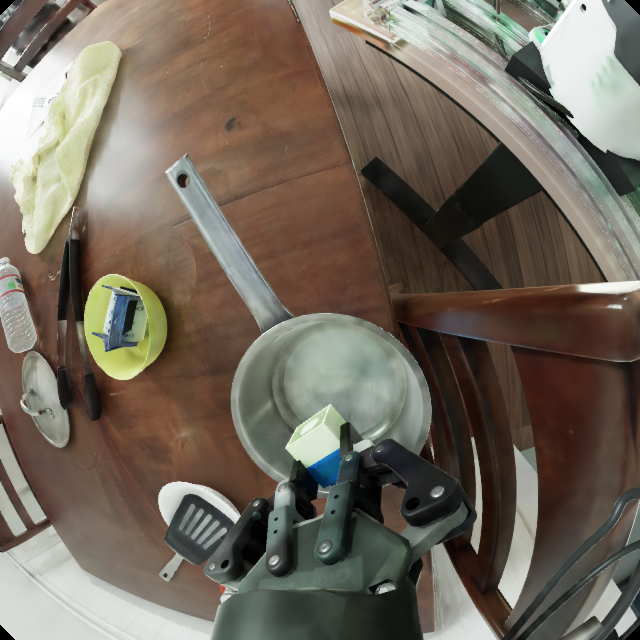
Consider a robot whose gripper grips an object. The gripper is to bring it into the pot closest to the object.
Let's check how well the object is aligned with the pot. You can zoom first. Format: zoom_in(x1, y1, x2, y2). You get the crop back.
zoom_in(140, 260, 490, 610)
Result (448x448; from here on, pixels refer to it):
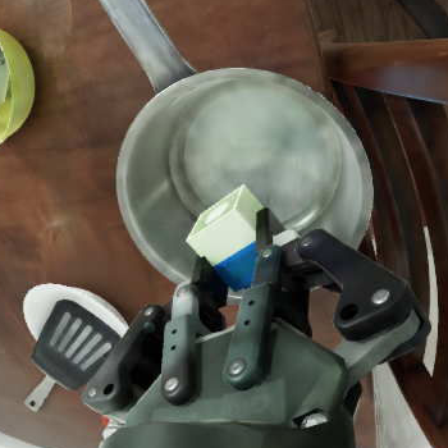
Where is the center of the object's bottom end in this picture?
(243,224)
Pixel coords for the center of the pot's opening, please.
(238,201)
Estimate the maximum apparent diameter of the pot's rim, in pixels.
249 px
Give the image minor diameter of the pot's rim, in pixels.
225 px
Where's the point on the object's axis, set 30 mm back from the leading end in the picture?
(235,251)
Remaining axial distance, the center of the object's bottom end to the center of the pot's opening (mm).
10 mm
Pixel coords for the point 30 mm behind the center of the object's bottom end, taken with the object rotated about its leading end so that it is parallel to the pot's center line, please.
(234,251)
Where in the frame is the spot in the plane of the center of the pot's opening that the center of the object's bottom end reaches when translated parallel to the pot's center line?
(246,217)
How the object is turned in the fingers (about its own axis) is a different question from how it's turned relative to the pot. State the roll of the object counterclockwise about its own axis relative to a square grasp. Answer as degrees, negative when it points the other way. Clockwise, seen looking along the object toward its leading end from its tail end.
6
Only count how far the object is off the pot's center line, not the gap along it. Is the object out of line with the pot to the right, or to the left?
right
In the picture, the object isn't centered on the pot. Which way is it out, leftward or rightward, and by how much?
Rightward, 7 mm
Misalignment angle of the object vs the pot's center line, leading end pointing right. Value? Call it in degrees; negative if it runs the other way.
-1
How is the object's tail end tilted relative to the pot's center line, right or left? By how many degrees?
right, 1°
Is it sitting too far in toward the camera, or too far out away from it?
Too far out away from it
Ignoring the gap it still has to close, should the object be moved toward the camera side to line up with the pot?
Yes
